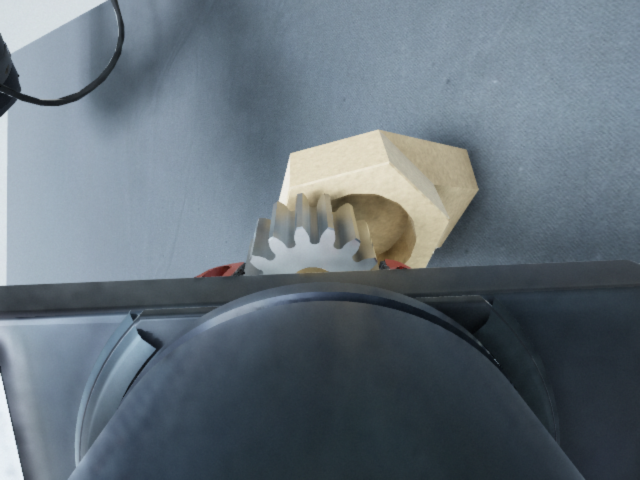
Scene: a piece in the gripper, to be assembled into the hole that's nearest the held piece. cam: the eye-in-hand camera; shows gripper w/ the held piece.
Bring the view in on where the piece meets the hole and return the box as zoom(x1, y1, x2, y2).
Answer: zoom(130, 100, 500, 470)
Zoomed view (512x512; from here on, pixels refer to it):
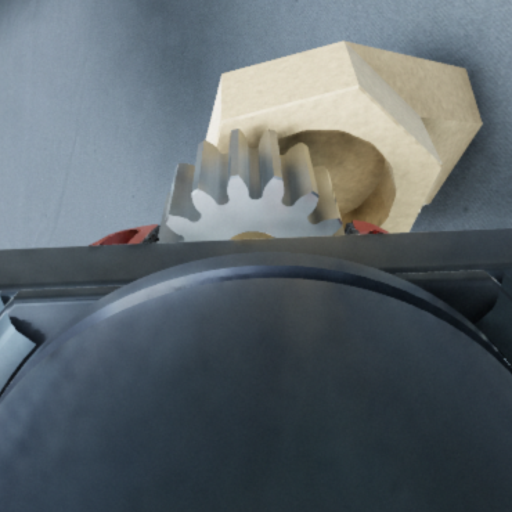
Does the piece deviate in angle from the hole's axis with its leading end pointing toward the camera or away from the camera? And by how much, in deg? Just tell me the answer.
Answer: Away, 9 degrees
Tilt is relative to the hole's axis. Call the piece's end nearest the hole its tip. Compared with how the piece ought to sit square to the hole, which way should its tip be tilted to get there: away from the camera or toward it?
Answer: Toward it
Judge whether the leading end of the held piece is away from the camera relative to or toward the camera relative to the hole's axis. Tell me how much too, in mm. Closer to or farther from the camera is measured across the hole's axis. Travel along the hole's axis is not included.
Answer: Toward, 6.3 mm
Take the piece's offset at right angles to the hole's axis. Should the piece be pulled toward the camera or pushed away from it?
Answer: pushed
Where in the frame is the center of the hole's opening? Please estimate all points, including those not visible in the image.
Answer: (315, 198)
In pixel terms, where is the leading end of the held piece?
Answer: (251, 204)
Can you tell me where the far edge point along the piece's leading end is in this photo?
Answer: (260, 272)
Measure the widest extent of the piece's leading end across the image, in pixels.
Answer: 167 px
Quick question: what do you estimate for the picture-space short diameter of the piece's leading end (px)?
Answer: 144 px
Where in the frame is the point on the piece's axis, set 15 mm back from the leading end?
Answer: (252, 236)
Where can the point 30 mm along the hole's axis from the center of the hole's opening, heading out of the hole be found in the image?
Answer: (329, 277)
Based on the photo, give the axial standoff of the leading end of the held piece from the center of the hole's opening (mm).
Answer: 7.9 mm
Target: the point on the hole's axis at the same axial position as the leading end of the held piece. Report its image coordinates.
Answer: (318, 216)
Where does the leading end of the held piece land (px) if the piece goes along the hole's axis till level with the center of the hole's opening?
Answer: (250, 186)
